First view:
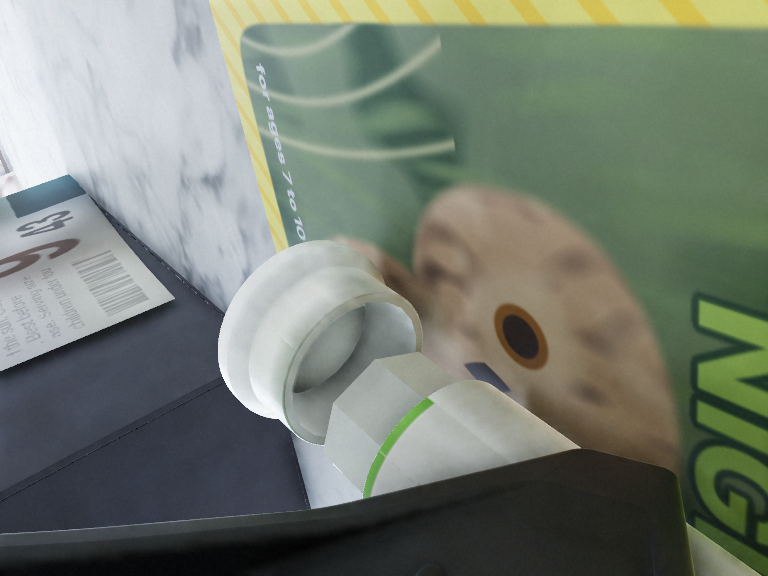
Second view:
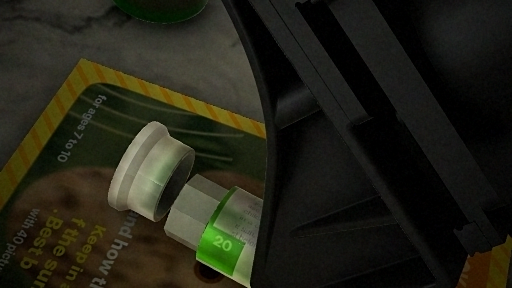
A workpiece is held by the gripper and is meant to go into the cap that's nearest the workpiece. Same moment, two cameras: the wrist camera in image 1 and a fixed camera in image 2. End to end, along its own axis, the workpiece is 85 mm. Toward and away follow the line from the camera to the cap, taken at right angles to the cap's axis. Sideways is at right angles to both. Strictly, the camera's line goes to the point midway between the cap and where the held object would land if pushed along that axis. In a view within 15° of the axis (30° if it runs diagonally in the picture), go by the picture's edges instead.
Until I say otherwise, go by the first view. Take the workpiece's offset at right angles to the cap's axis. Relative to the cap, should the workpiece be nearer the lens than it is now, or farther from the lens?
Nearer
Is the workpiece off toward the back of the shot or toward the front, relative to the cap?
Toward the back
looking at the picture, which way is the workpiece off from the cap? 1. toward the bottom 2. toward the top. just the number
1
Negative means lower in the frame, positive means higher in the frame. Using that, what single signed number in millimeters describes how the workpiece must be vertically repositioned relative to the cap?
+2.8 mm
